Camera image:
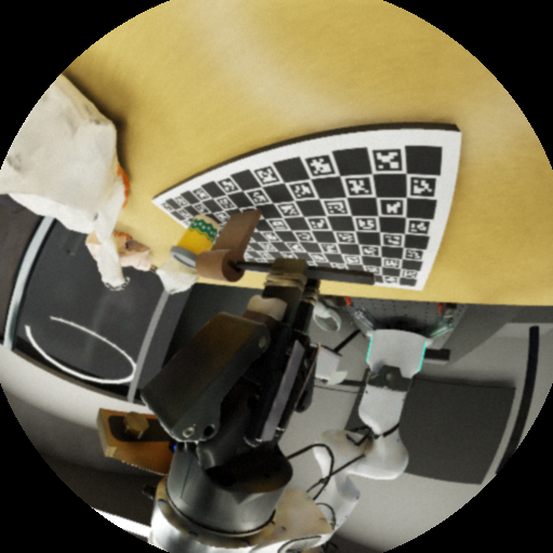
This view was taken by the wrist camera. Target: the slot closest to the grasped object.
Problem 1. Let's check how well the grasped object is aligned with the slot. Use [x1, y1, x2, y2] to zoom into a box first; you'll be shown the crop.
[210, 210, 320, 320]
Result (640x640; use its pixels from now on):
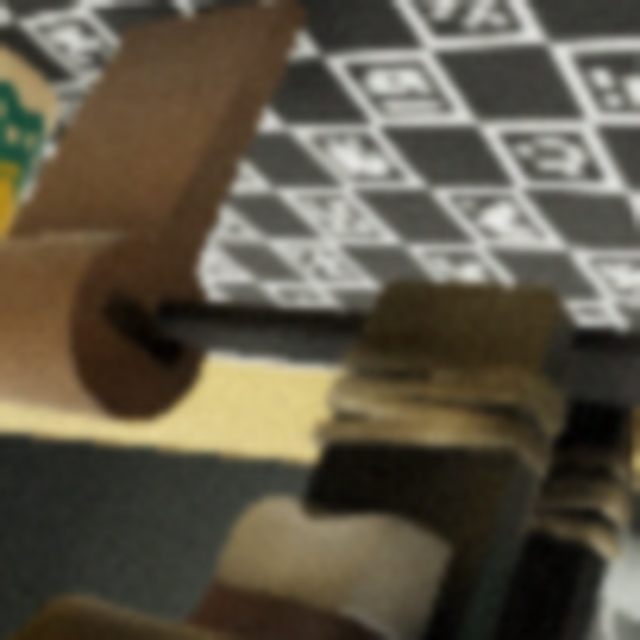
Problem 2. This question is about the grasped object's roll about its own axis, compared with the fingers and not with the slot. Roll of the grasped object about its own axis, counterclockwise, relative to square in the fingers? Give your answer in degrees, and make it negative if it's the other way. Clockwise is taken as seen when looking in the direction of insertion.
6
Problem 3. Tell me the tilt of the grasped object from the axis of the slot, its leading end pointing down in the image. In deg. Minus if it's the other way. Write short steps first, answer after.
Leading end at [176, 325]
50 mm back along its center line: [475, 354]
If it were straight, that would be at [475, 346]
The difference has a component of 8.2 px down in the image
At about 8.88 px/mm, that's 8.2 / 8.88 = 0.9 mm
Its tail end leans asin(0.9 / 50) = 1° that way, so its leading end points up in the image
Answer: -1
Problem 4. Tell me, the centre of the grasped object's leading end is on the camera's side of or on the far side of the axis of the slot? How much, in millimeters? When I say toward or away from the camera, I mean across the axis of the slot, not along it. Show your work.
Leading end at [176, 325], slot at [143, 329]
Gap along the axis ≈ 1.4 mm
Pushed straight in, it lands at [170, 325]
Its miss has a component of 26.2 px away from the camera
Scale that way ≈ 5.39 px/mm
Offset = 26.2 / 5.39 = 4.9 mm
Answer: 4.9 mm to the far side
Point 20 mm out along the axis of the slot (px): [246, 336]
